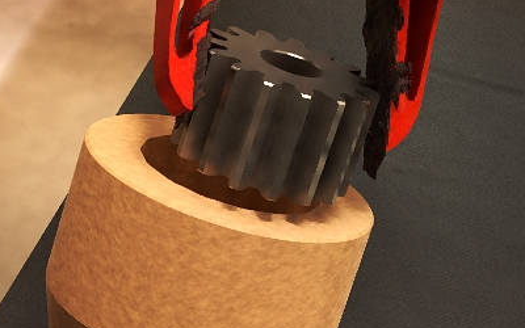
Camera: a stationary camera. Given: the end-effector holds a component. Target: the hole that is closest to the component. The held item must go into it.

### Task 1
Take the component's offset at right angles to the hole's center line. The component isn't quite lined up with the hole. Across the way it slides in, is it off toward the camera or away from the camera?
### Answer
toward

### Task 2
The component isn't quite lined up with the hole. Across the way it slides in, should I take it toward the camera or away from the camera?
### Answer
away

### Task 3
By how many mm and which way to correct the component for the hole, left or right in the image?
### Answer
5.4 mm left
